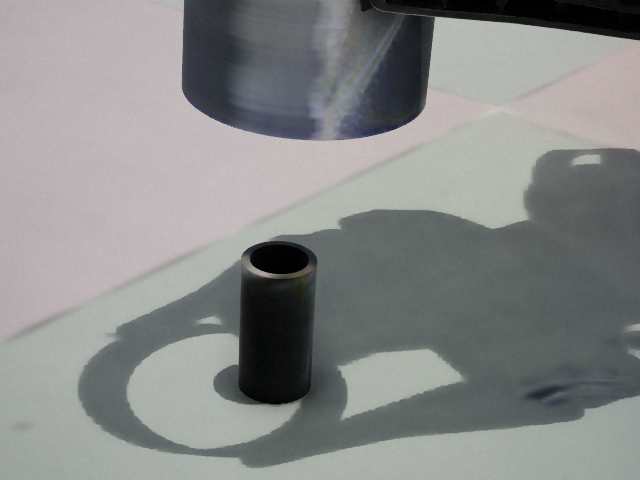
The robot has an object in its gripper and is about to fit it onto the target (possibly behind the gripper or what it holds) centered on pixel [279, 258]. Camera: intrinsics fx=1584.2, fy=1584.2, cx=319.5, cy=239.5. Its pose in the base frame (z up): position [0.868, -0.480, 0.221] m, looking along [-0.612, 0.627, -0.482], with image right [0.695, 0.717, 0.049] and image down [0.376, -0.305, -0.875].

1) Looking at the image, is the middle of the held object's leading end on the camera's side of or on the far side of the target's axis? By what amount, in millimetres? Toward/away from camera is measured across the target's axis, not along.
Camera's side, 3.1 mm
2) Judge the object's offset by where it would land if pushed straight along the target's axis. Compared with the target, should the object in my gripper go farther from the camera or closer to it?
It should go farther from the camera.
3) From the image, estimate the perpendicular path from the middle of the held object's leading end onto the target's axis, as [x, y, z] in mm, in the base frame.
[-5.0, -0.7, 0.0]
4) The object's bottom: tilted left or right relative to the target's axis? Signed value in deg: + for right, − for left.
-1
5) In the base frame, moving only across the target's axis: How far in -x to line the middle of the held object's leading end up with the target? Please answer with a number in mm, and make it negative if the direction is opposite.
5.0
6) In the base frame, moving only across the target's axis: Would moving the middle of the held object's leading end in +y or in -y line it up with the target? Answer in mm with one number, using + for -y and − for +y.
0.7
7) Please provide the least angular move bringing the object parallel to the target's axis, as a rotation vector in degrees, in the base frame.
[1, 0, 0]
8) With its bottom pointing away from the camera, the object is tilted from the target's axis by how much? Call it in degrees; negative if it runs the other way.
-1
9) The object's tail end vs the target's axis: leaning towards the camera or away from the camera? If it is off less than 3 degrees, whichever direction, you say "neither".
neither
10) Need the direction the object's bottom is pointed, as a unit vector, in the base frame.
[0.00, -0.03, -1.00]
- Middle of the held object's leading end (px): (304, 90)
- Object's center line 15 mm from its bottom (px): (308, 26)
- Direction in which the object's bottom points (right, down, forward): [-0.07, 0.88, 0.47]
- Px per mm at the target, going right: 4.2
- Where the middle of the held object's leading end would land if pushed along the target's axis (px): (295, 265)
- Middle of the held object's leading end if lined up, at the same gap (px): (286, 84)
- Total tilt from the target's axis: 1 degree
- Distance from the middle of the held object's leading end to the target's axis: 5.1 mm
